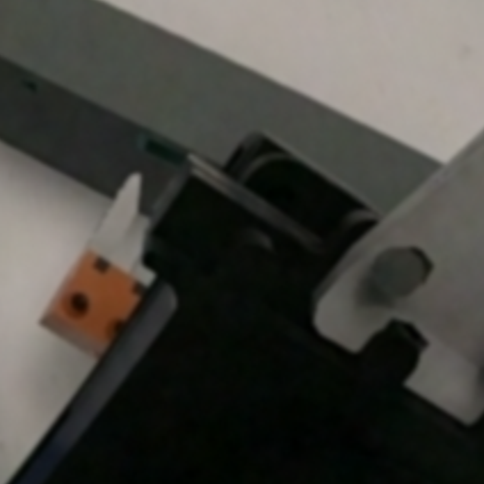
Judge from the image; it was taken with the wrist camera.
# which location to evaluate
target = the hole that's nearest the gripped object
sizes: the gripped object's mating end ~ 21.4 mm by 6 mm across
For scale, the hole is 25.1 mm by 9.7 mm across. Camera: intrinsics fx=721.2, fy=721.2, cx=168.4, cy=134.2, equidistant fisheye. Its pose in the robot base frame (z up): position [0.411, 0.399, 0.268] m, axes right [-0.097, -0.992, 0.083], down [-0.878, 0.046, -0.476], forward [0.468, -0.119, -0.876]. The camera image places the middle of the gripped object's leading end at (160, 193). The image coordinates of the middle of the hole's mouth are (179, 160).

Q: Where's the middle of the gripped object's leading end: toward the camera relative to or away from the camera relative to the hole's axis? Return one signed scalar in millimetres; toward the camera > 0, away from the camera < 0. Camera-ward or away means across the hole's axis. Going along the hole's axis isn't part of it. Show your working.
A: Leading end at (160, 193), hole at (179, 160)
Gap along the axis ≈ 12.5 mm
Pushed straight in, it lands at (179, 161)
Its miss has a component of 0.7 px away from the camera
Scale that way ≈ 1.43 px/mm
Offset = 0.7 / 1.43 = 0.5 mm
Answer: -0.5
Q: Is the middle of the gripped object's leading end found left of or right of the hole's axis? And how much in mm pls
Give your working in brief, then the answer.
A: Leading end at (160, 193), hole at (179, 160)
Gap along the axis ≈ 12.5 mm
Pushed straight in, it lands at (179, 161)
Its miss has a component of 0.2 px left
Scale that way ≈ 3.28 px/mm
Offset = 0.2 / 3.28 = 0.1 mm
Answer: Left, 0.1 mm
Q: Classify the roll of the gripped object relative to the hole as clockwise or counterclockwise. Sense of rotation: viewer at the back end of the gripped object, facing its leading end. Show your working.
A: Across its leading end, its midline runs from (132, 175) to (188, 211)
Matched to the hole, that would run from (130, 179) to (190, 208)
So it's rolled about 16° clockwise
Answer: Clockwise
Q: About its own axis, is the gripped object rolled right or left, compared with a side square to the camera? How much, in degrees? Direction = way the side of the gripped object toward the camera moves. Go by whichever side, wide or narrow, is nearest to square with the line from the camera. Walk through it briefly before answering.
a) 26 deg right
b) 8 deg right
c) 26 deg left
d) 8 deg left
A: Across its leading end, its midline runs from (132, 175) to (188, 211)
Square to the camera, that would run from (131, 177) to (189, 210)
So it's rolled about 8° right
Answer: b
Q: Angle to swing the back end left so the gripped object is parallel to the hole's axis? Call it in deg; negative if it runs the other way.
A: 0
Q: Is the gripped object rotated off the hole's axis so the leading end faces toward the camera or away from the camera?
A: Away
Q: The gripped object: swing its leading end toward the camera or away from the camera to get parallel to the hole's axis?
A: Toward
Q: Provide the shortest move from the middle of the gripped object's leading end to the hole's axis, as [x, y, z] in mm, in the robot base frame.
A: [-0.1, -0.1, 0.5]
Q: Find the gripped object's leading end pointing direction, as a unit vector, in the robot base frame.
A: [0.85, -0.52, -0.10]
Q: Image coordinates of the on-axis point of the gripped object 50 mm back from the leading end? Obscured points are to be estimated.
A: (79, 335)
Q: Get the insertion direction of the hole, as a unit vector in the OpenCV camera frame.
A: [0.45, -0.76, 0.46]
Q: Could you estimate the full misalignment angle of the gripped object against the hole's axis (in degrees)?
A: 6 deg
